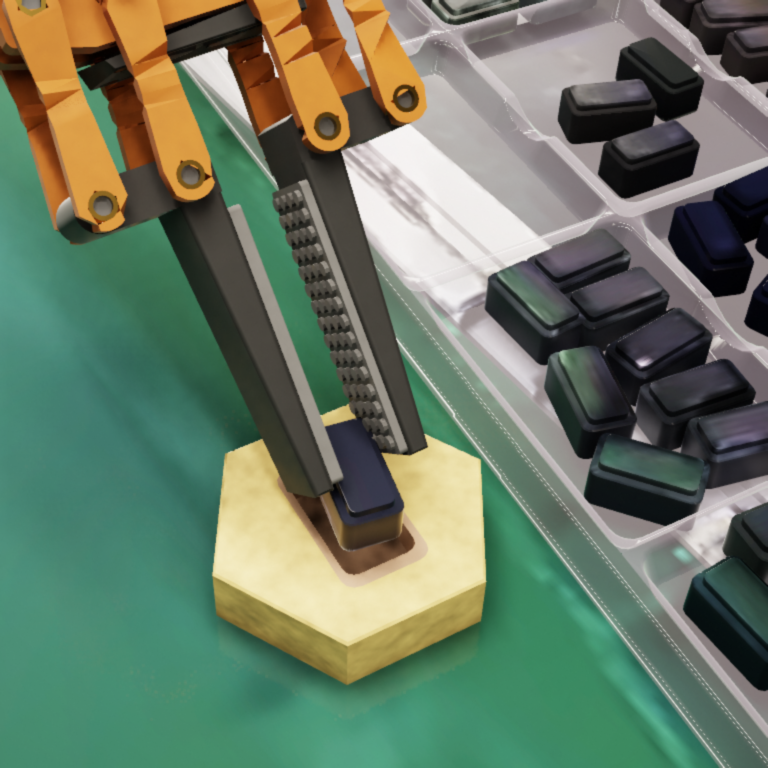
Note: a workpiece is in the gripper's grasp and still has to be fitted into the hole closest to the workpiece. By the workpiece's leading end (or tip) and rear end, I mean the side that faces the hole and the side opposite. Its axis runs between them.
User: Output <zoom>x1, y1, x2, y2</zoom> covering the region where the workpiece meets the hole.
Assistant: <zoom>230, 370, 450, 590</zoom>
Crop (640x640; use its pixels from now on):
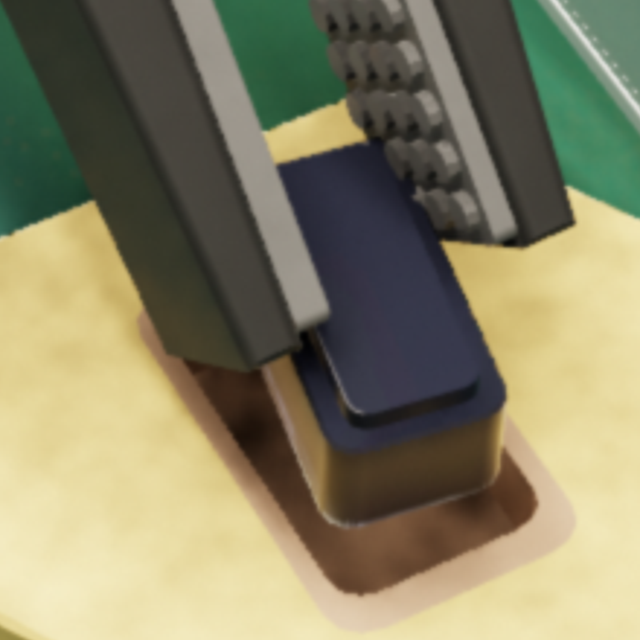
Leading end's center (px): [358, 372]
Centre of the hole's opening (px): [352, 418]
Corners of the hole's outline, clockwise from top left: [160, 326], [360, 243], [551, 514], [345, 606]
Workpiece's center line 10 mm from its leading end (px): [363, 298]
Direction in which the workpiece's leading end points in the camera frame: [-0.05, 0.62, 0.79]
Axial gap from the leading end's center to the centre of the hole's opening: 5.9 mm
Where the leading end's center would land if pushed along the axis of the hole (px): [357, 418]
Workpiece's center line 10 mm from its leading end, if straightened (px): [359, 290]
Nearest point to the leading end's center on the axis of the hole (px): [353, 372]
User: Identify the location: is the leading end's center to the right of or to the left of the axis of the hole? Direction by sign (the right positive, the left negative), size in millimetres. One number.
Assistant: 0.4
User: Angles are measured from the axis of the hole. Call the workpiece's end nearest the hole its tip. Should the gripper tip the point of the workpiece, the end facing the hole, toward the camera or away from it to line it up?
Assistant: Toward the camera
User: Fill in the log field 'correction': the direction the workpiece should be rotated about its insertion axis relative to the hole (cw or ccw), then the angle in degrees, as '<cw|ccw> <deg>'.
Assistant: ccw 9
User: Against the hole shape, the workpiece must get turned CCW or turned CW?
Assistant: CCW
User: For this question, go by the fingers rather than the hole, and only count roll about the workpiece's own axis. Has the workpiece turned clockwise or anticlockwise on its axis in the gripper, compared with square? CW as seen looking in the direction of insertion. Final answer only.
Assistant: Clockwise
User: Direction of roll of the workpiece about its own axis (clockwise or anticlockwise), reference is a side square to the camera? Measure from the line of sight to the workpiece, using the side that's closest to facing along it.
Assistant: Anticlockwise
